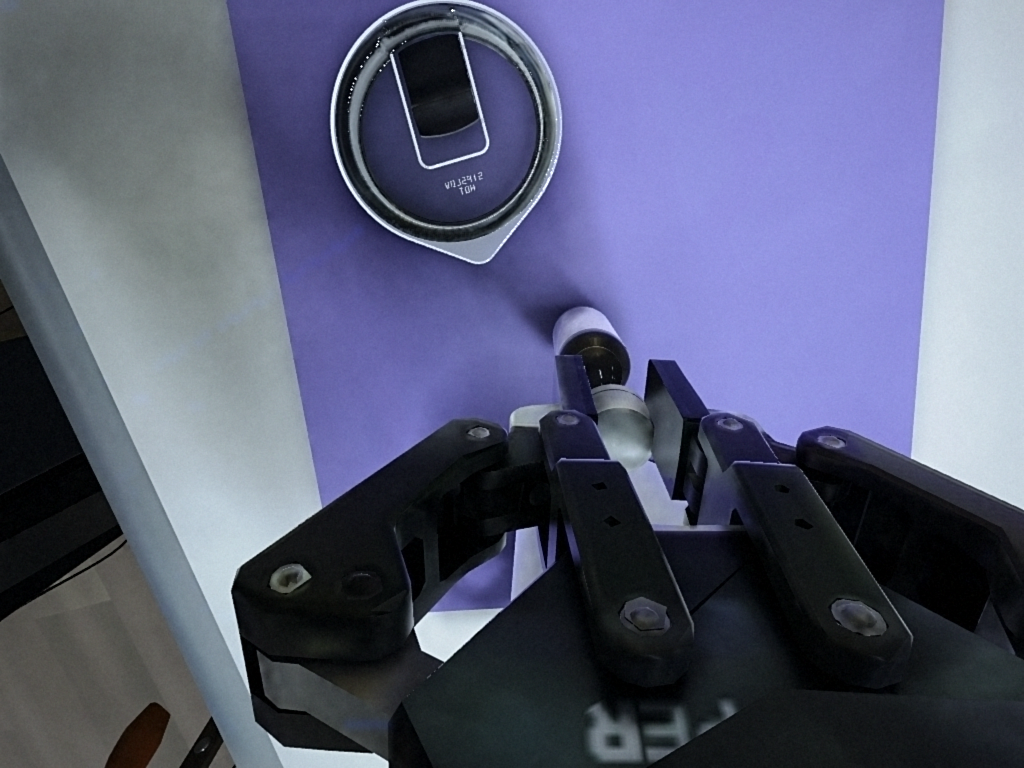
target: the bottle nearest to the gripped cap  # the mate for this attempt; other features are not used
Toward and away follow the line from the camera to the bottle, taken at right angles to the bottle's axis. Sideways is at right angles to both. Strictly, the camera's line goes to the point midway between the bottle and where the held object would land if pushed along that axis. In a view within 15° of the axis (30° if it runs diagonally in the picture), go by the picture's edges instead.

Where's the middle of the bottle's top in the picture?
(596,374)
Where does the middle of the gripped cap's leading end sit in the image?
(609,418)
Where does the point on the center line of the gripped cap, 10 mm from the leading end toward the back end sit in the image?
(614,436)
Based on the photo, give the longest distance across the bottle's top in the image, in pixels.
53 px
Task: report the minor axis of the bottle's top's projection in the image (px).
50 px
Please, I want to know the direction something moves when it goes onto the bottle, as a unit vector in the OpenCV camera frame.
[0.05, -0.26, 0.96]
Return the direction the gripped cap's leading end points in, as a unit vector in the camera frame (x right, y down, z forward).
[-0.01, -0.43, 0.90]
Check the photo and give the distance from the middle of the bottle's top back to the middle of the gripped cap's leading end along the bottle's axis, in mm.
20.5 mm
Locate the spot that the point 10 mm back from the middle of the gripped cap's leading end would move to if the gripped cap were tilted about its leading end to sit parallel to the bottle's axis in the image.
(613,430)
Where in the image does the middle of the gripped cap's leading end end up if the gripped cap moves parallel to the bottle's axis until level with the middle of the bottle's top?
(602,397)
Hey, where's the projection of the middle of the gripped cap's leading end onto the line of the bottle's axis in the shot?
(602,392)
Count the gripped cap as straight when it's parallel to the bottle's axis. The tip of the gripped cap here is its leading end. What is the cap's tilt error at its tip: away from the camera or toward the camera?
The tip is off by 10.7° toward the camera.
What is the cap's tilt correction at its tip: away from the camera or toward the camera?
The tip needs 10.7° away from the camera.
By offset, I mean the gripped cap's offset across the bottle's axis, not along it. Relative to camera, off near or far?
Far
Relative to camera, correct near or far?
Near
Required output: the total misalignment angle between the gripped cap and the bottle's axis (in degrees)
10.7 degrees
